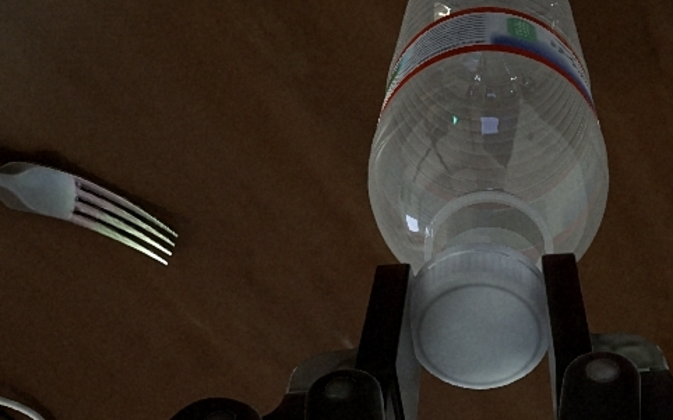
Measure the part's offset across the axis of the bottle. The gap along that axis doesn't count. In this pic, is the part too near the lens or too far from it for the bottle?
Too near
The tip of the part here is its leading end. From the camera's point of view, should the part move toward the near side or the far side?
Toward the far side.
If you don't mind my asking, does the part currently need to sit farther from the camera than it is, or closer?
farther
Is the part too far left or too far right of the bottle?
left
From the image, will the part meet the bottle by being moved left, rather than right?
No
